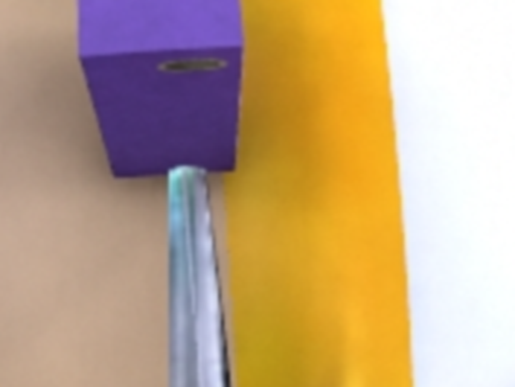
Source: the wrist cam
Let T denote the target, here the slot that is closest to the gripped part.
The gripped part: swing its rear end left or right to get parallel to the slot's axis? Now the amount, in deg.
0°

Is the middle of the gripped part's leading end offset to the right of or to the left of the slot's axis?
left

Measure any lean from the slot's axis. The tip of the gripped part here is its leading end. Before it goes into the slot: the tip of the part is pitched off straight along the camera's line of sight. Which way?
Toward the lens

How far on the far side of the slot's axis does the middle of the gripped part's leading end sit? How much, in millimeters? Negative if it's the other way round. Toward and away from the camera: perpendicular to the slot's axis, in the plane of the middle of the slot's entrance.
0.2

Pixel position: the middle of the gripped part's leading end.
[186, 166]

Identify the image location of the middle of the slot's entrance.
[192, 65]

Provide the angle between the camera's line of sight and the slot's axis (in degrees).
61

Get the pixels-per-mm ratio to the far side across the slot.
2.2

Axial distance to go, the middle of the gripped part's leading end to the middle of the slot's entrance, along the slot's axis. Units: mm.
24.8 mm

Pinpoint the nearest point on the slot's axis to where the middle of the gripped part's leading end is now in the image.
[199, 165]

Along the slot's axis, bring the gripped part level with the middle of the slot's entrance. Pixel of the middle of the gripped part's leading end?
[180, 66]
